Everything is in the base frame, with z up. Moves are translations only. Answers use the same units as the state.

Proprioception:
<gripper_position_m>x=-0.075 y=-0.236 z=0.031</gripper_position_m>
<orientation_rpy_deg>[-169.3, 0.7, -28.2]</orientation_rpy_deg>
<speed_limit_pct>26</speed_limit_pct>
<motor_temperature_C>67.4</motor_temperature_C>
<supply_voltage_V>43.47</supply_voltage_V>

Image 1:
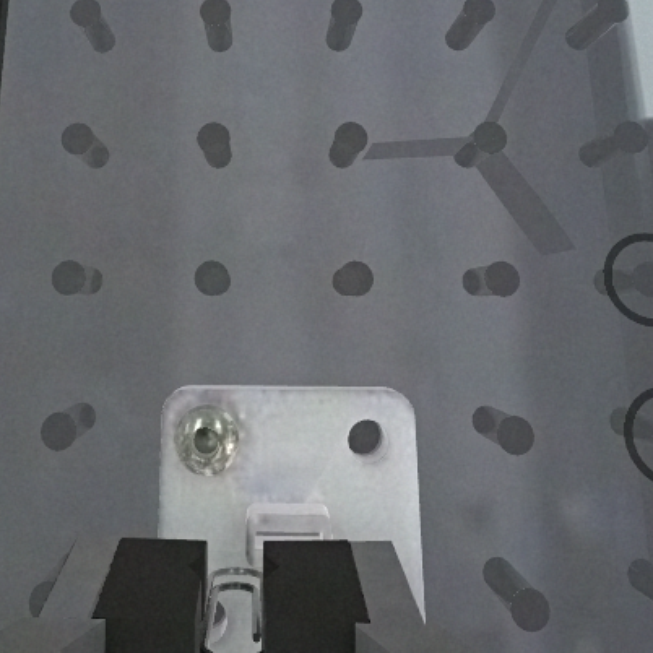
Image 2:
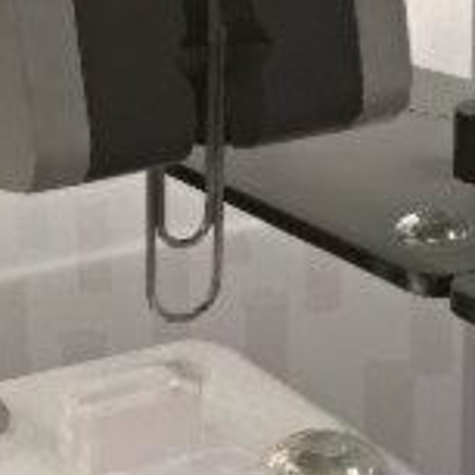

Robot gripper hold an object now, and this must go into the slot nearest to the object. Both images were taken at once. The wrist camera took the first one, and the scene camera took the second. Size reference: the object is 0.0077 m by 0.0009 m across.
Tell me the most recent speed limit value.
26%
